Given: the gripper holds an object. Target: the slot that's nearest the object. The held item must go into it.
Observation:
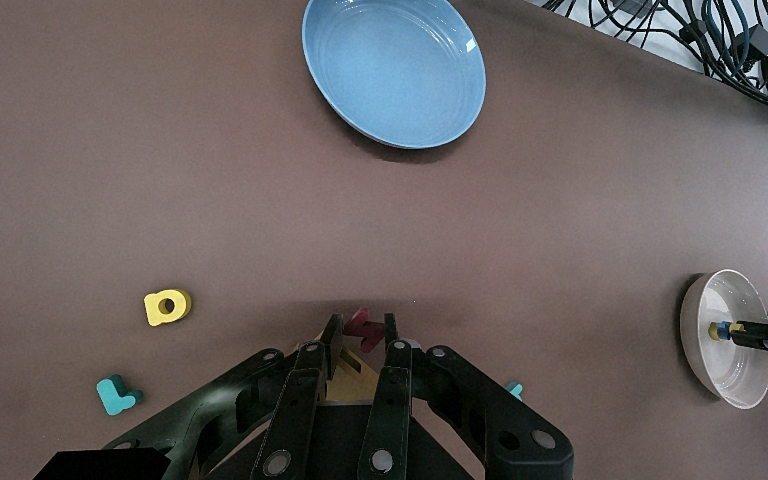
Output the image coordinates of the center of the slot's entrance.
(347, 358)
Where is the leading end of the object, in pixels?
(353, 341)
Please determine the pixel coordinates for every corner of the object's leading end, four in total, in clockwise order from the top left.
(342, 328), (366, 348), (365, 355), (340, 333)
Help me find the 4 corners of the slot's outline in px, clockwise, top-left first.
(335, 342), (361, 364), (360, 374), (333, 351)
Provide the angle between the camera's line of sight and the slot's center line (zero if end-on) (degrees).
60.0 degrees
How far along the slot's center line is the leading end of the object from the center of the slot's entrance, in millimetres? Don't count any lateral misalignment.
11 mm
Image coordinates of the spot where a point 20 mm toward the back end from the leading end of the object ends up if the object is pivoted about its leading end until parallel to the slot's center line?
(373, 321)
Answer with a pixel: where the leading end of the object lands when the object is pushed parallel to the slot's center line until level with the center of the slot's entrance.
(343, 351)
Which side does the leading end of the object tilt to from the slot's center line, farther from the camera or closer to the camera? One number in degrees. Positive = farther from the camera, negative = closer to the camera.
-1.9
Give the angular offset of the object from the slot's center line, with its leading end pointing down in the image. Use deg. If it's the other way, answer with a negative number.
2.2
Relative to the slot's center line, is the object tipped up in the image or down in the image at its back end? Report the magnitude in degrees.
up, 2.2 degrees
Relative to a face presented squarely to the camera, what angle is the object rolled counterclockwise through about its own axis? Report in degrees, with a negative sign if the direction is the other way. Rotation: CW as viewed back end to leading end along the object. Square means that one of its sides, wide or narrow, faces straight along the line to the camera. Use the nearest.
14.8
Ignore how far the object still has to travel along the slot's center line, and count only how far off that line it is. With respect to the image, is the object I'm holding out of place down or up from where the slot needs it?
up
